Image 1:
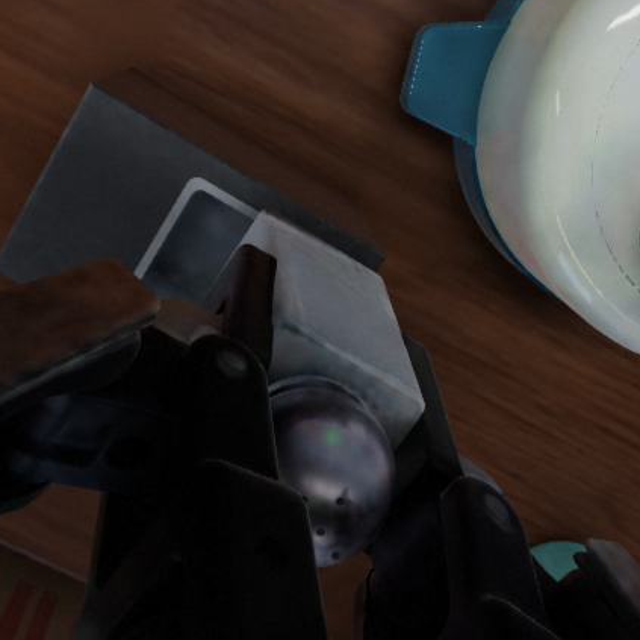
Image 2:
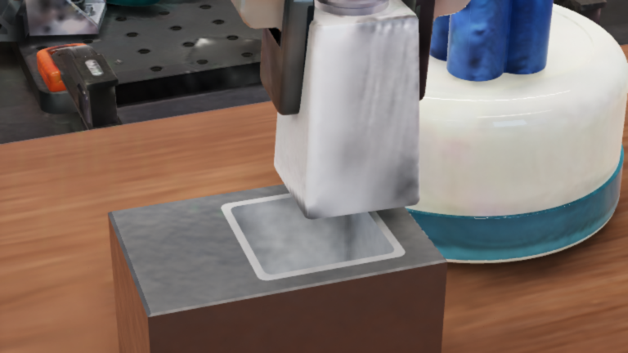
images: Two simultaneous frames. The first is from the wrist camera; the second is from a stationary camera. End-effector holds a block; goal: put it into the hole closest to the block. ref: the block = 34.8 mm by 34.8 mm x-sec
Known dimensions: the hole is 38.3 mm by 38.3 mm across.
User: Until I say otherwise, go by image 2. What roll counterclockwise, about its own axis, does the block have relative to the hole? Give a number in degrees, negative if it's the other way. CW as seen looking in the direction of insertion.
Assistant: -1.5
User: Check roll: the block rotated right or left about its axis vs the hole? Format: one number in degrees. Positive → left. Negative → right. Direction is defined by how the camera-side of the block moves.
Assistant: 1.5
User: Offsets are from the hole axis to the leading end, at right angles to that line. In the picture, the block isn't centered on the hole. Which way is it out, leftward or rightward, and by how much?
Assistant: Rightward, 9.9 mm
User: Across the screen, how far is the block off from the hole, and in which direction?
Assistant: 9.9 mm to the right
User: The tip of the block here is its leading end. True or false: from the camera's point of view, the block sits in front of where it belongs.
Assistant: False
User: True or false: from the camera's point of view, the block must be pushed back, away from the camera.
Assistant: False
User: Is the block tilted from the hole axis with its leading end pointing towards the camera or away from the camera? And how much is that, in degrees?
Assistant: 1.5° towards
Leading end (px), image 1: [286, 298]
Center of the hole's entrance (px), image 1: [224, 286]
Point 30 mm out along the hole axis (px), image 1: [215, 340]
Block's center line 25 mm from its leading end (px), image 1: [293, 344]
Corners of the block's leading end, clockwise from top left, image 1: [265, 203], [384, 277], [306, 387], [189, 318]
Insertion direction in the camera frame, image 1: [0.02, -0.23, 0.97]
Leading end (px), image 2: [345, 186]
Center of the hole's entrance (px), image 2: [310, 229]
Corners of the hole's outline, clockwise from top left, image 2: [228, 207], [350, 187], [397, 252], [266, 275]
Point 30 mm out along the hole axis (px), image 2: [311, 136]
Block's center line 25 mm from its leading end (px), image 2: [347, 109]
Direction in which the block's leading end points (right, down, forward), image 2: [-0.02, 0.88, 0.47]
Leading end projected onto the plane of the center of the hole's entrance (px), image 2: [344, 208]
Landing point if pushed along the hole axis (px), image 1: [285, 286]
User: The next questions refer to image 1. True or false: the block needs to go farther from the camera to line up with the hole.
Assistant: True
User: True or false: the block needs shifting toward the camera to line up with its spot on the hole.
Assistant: False
